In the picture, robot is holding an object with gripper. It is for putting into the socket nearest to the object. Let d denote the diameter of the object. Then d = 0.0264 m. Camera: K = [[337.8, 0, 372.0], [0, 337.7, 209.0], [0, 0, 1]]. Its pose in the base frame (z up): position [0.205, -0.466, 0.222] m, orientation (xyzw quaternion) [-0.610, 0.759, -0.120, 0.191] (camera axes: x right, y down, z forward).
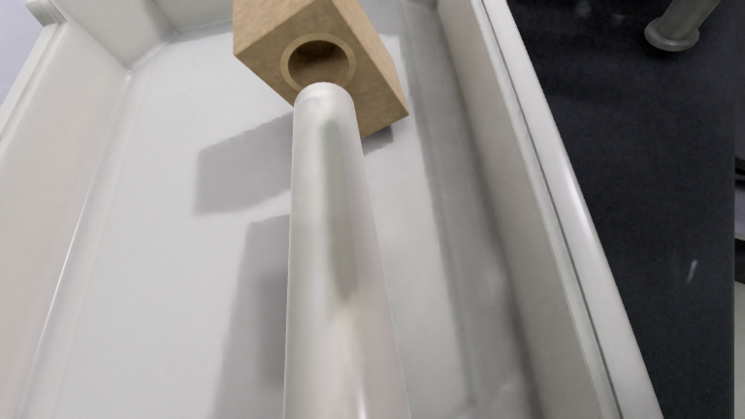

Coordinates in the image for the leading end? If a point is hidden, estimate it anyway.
(324, 110)
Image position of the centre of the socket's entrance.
(319, 67)
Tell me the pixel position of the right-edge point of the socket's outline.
(349, 63)
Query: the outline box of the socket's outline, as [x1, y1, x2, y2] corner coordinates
[287, 40, 349, 90]
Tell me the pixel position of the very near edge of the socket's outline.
(314, 40)
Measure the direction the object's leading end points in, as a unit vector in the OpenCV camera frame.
[-0.13, -0.74, 0.66]
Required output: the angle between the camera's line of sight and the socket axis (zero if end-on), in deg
40
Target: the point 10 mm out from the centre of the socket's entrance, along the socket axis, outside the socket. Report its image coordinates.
(321, 83)
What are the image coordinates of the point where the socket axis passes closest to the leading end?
(324, 98)
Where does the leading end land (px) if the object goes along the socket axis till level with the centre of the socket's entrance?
(319, 79)
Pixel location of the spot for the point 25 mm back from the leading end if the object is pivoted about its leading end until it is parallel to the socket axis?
(331, 156)
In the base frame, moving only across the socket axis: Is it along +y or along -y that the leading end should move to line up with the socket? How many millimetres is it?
1.6 mm -y
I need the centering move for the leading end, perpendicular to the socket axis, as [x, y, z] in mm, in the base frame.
[0.0, -1.6, 6.6]
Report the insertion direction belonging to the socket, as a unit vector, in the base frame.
[1.00, 0.00, 0.00]
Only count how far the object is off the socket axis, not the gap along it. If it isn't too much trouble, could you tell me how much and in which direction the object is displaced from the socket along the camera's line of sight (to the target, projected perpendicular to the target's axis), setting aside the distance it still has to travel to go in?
6.8 mm away from the camera
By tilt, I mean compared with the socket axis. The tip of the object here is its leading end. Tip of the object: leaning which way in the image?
Right
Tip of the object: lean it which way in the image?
Left
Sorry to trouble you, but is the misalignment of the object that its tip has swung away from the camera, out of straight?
Yes
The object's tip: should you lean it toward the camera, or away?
toward
